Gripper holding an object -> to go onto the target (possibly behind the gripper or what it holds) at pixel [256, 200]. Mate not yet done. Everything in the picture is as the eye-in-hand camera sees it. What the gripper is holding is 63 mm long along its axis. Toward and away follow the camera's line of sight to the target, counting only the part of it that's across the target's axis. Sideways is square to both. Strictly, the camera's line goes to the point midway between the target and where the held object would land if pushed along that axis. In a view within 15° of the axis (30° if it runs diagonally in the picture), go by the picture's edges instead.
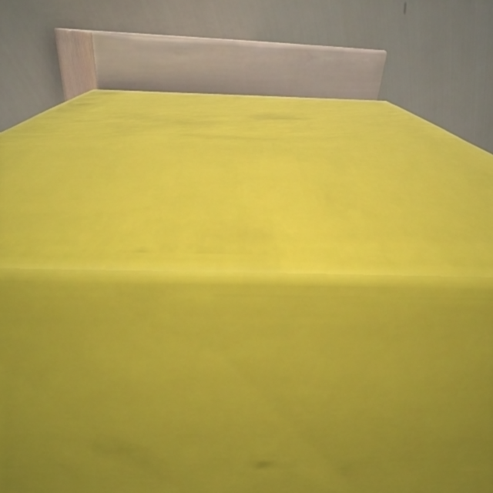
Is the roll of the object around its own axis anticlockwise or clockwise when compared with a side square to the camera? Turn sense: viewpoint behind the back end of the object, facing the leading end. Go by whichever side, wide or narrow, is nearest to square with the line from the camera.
clockwise

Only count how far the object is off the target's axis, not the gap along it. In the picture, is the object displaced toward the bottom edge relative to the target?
Yes

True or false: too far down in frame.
True

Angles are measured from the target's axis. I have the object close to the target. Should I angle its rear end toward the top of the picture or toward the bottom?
Top

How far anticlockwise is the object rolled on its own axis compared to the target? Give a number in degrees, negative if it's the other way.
1

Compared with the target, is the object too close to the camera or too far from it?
Too close

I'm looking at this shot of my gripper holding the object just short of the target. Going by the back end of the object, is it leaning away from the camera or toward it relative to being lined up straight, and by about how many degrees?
Toward the camera, 19°

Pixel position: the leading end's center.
[237, 228]

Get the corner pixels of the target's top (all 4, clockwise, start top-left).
[89, 29], [390, 49], [341, 287], [125, 348]

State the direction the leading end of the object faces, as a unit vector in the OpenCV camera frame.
[-0.03, -0.49, 0.87]

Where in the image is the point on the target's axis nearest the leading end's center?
[289, 224]

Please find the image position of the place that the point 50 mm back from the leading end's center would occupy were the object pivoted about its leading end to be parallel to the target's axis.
[402, 376]

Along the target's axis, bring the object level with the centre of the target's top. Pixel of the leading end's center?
[209, 203]
